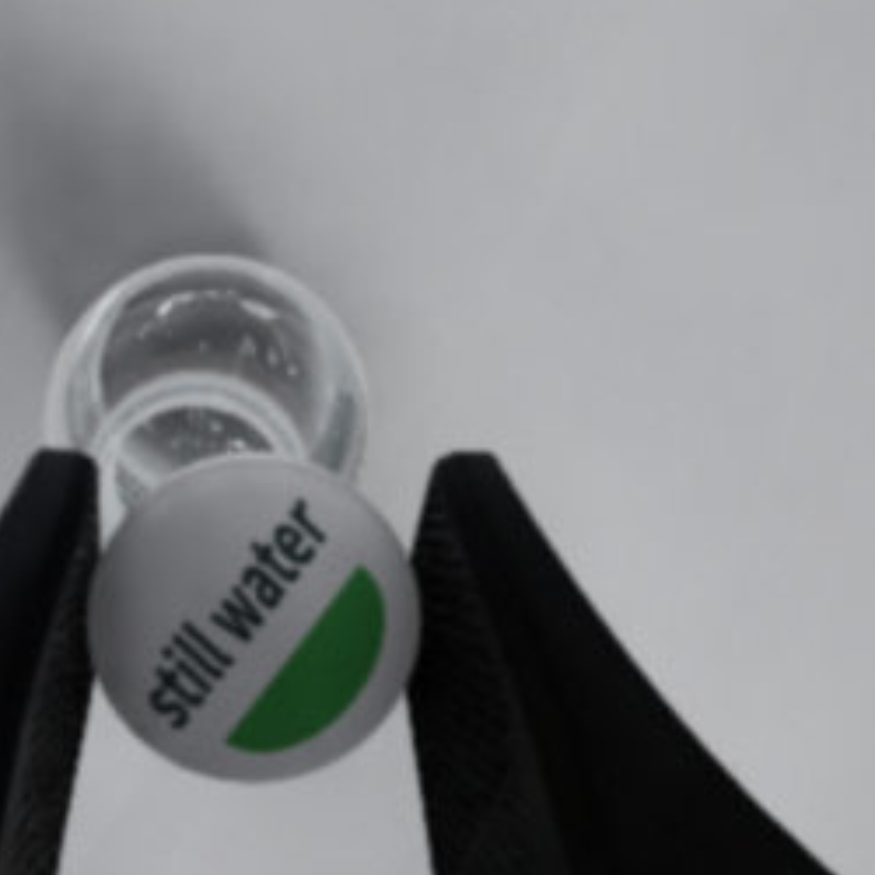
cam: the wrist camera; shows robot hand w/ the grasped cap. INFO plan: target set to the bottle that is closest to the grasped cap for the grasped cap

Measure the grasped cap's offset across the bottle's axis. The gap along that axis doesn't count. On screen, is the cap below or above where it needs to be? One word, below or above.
below
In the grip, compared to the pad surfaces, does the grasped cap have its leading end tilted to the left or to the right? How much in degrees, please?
0.5 degrees right
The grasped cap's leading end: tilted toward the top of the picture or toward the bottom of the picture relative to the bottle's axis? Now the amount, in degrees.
7.5 degrees down
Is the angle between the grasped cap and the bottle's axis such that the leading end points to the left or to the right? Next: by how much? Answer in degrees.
0.4 degrees right
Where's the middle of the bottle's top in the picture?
(194, 503)
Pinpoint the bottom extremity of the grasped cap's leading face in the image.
(250, 753)
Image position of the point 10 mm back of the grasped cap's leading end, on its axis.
(253, 622)
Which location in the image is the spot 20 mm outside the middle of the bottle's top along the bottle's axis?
(187, 544)
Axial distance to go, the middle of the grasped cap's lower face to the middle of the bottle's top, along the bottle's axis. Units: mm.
Hard to tell from nearly end-on: roughly 10 to 23 mm. A side view would settle it.
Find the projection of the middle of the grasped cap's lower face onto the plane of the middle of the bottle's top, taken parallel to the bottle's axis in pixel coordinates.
(249, 569)
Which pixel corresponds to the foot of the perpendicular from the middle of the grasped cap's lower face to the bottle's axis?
(189, 531)
